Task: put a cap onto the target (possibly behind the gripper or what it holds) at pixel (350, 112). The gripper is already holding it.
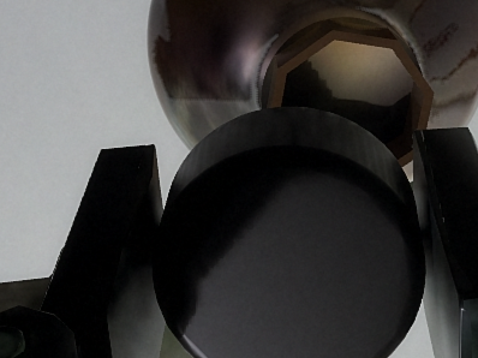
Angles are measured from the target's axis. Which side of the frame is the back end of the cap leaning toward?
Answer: Left
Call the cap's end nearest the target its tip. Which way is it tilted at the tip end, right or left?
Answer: right
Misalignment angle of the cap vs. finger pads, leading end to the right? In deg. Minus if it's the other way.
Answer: 0
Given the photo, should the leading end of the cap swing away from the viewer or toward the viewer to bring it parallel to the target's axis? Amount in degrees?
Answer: 2 degrees away
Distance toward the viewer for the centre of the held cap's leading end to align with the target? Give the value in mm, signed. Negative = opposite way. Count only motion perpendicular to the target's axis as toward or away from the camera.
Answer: 3
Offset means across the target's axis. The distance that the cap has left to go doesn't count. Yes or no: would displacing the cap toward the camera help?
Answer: Yes
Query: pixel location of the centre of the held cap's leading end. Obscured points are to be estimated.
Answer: [290, 225]
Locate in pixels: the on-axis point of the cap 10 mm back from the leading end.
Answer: [288, 260]
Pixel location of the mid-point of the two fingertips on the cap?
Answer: [290, 200]
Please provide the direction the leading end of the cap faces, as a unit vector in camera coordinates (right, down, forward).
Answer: [0.08, -0.31, 0.95]
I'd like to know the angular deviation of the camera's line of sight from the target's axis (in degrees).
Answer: 15
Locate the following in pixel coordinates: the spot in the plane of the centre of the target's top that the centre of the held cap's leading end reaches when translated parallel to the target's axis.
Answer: [279, 151]
